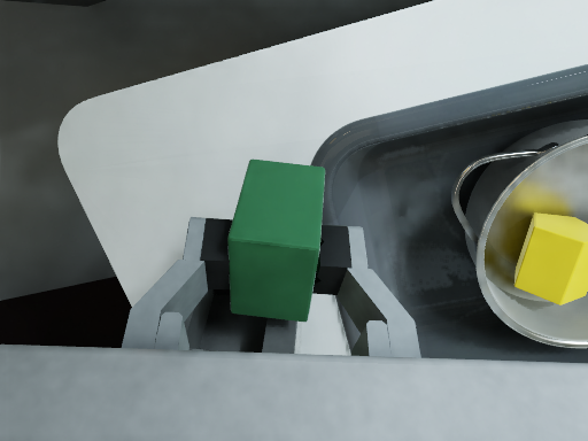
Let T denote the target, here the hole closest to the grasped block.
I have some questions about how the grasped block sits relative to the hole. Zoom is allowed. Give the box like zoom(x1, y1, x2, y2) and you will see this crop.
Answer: zoom(100, 101, 440, 441)
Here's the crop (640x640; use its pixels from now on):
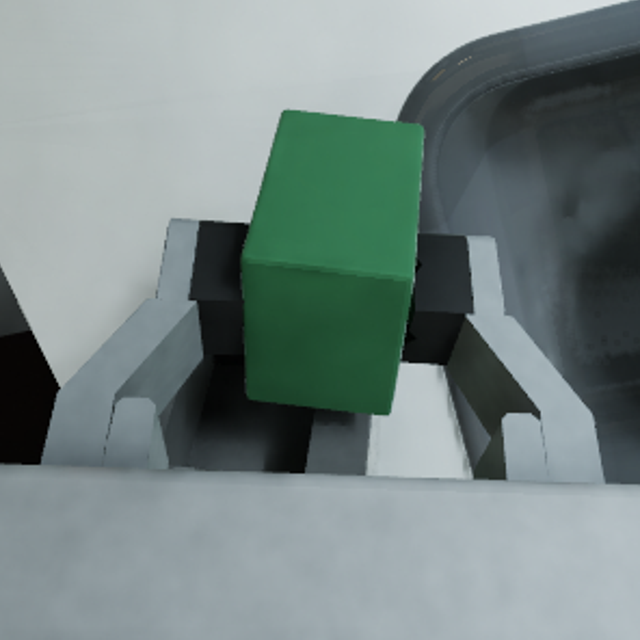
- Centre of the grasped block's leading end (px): (331, 327)
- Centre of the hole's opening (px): (249, 382)
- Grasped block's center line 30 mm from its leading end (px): (339, 214)
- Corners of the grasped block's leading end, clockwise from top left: (280, 250), (403, 264), (391, 419), (245, 401)
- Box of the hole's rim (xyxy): [155, 302, 330, 478]
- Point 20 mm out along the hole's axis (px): (241, 318)
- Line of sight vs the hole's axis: 36°
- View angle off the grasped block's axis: 39°

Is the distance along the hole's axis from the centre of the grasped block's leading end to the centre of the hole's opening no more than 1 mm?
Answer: No
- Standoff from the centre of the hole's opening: 13.7 mm
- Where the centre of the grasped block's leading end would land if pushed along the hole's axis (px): (331, 370)
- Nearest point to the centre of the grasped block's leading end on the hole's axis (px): (244, 339)

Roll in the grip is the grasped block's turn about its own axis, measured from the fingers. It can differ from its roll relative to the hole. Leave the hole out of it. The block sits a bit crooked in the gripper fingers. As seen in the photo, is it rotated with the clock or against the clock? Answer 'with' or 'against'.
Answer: with

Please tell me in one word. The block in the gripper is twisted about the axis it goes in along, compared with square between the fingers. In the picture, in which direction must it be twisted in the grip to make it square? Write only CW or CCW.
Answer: CCW

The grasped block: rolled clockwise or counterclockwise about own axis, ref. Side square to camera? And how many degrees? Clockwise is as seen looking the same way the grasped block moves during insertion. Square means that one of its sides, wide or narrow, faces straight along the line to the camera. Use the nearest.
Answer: Clockwise, 4°

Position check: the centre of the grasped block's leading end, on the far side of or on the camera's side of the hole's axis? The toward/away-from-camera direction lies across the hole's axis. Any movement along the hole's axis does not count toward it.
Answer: Far side
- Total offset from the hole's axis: 16.6 mm
